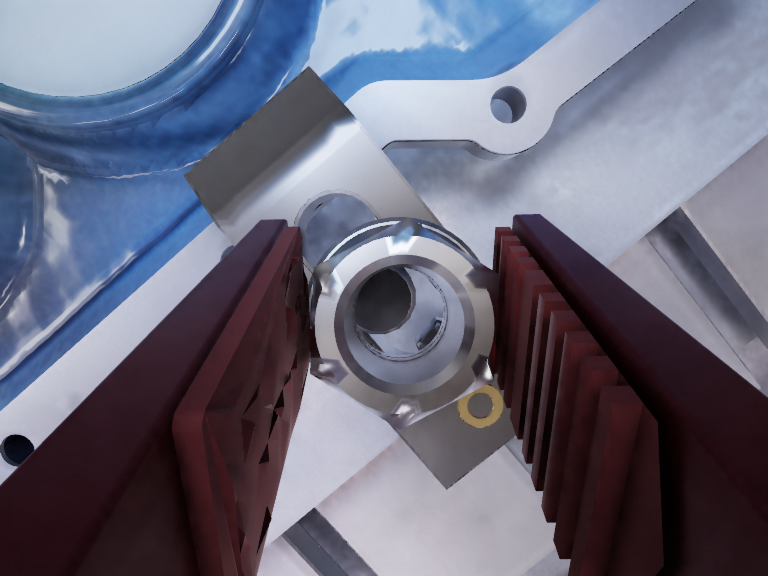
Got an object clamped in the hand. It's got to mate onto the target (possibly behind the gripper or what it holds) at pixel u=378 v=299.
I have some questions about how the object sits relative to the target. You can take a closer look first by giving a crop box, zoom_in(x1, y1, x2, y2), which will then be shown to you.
zoom_in(320, 200, 580, 460)
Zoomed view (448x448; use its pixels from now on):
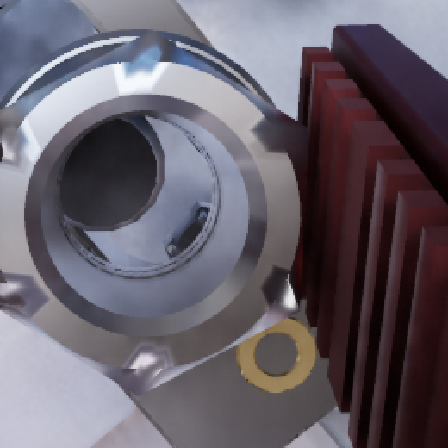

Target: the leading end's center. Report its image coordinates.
(136, 192)

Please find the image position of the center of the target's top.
(100, 171)

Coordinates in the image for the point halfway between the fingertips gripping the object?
(138, 155)

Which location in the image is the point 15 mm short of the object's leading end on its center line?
(141, 204)

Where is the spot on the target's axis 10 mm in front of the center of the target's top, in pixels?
(101, 186)

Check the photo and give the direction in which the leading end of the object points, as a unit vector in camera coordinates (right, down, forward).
[0.00, -0.02, 1.00]

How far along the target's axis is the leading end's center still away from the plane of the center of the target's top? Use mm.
Hard to tell when looking along the axis: roughly 3 to 14 mm. A side view would help.

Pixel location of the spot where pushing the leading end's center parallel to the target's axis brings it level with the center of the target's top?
(131, 178)

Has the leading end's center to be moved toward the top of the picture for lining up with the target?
yes

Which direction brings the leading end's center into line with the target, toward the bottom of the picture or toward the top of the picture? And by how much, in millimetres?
up, 1 mm

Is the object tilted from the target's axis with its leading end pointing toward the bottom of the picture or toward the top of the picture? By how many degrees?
down, 6°

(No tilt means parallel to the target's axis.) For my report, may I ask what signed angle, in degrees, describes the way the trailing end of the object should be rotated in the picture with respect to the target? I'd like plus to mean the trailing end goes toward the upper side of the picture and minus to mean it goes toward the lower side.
-6°
